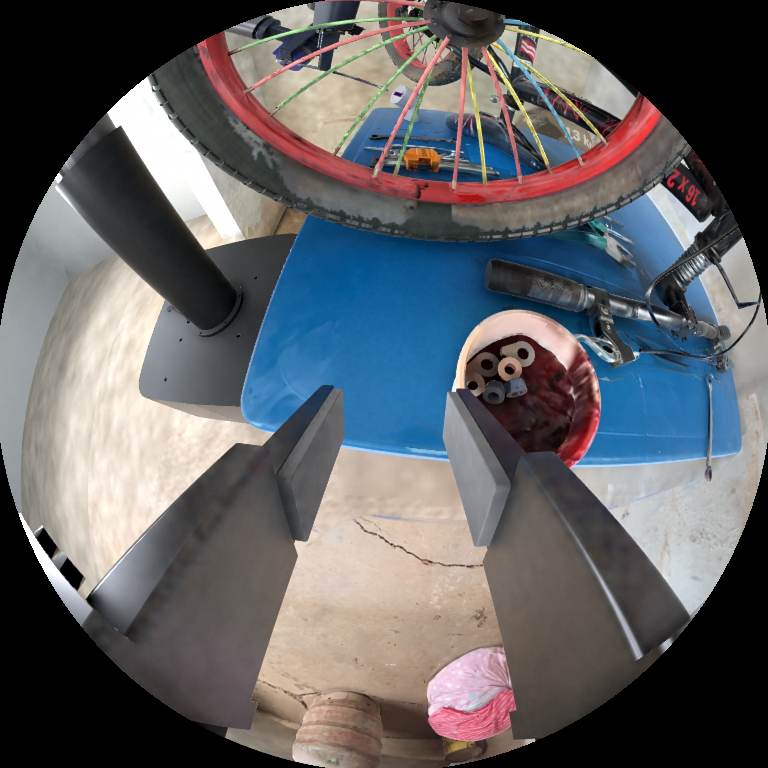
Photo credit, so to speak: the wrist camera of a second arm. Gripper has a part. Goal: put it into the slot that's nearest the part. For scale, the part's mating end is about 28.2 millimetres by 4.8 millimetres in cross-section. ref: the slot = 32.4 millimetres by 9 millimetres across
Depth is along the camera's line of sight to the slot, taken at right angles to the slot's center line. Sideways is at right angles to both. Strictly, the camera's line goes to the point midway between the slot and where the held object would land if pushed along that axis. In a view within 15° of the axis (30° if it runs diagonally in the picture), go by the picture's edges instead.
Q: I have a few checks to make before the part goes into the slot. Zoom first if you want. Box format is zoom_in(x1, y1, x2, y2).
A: zoom_in(340, 40, 440, 140)
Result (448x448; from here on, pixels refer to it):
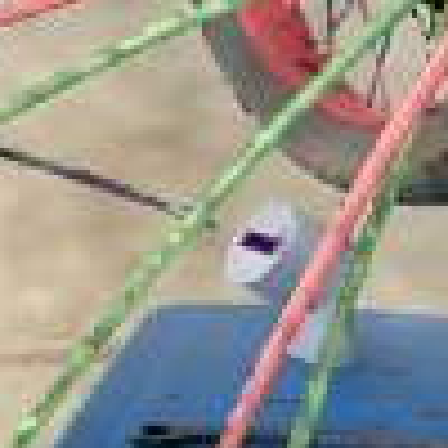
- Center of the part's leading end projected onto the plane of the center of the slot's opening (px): [260, 246]
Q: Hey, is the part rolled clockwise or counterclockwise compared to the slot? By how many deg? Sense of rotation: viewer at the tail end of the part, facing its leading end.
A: Can't tell exactly from this view: somewhere between 41 deg clockwise and 1 deg clockwise. I'd look again from closer, or from another side.
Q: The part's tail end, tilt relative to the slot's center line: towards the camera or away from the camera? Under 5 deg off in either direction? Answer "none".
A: none
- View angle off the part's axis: 65 deg
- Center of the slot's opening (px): [259, 242]
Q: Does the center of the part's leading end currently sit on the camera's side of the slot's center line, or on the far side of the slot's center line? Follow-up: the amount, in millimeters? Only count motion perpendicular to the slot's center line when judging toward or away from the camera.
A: Can't tell exactly from this view: somewhere between 11.0 mm to the camera's side and 9.0 mm to the far side. A closer look or another angle would help.
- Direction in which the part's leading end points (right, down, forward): [0.82, -0.20, 0.54]
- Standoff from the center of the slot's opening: 29.7 mm
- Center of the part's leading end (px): [209, 222]
